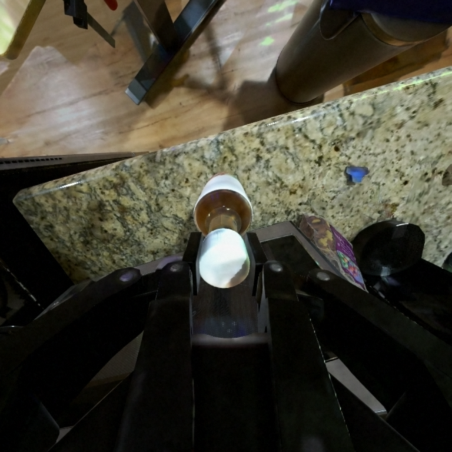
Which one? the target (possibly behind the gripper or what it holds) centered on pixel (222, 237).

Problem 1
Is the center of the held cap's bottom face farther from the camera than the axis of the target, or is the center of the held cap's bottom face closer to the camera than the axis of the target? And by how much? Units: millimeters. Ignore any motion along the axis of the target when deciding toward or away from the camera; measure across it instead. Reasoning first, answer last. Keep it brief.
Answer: Leading end at x=223, y=248, target at x=222, y=237
Gap along the axis ≈ 22.6 mm
Pushed straight on, it lands at x=223, y=234
Its miss has a component of 3.6 px closer to the camera
Scale that way ≈ 1.1 px/mm
Offset = 3.6 / 1.1 = 3.3 mm
Final answer: Closer, 3.3 mm
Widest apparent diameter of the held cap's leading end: 43 px
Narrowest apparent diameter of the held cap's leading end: 38 px
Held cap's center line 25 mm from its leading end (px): x=224, y=270
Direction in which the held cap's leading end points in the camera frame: [-0.03, -0.39, 0.92]
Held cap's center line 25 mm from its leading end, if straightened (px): x=223, y=270
